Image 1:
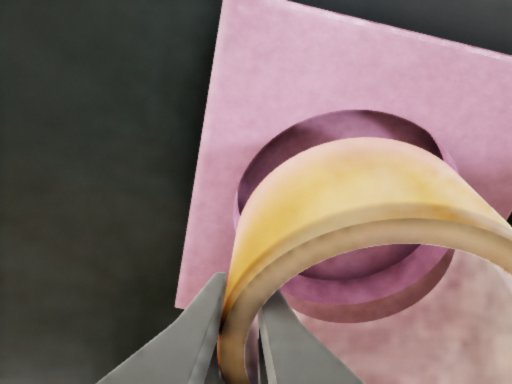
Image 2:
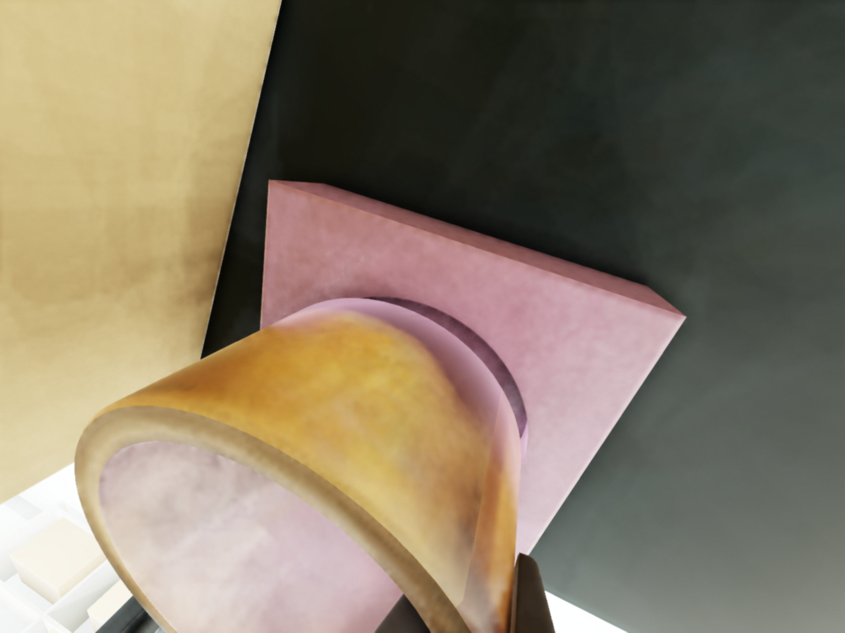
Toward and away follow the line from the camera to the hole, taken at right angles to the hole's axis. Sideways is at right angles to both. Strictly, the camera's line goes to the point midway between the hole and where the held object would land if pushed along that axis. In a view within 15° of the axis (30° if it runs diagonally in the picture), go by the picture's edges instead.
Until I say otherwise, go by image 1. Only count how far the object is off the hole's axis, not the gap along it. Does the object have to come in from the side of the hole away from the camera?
Yes
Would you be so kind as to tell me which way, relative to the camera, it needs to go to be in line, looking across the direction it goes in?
Toward the camera
